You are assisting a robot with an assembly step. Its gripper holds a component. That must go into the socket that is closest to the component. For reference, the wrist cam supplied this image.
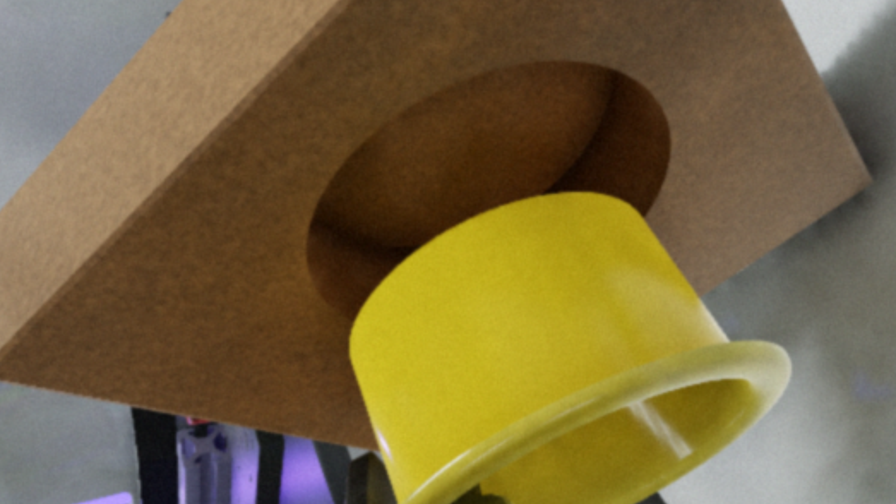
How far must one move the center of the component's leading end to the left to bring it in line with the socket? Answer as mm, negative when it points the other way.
-6.2
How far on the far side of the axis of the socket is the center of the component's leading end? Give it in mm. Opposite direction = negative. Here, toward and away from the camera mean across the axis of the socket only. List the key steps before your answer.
Leading end at [497, 294], socket at [495, 220]
Gap along the axis ≈ 4.0 mm
Pushed straight in, it lands at [491, 280]
Its miss has a component of 52.2 px further from the camera
Scale that way ≈ 2.64 px/mm
Offset = 52.2 / 2.64 = 19.8 mm
So: 19.8
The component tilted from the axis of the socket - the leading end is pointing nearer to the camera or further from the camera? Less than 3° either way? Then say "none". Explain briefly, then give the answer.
If it were straight, the component would be seen about 59° from end-on
It's seen about 63° from end-on
Its tail end leans 63 - 59 = 4° further from the camera, so its leading end points nearer to the camera
So: nearer
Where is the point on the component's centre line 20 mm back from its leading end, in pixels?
[535, 370]
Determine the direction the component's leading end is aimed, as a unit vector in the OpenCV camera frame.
[-0.38, -0.79, 0.48]
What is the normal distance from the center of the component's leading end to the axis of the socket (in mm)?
20.7
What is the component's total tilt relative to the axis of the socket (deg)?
4
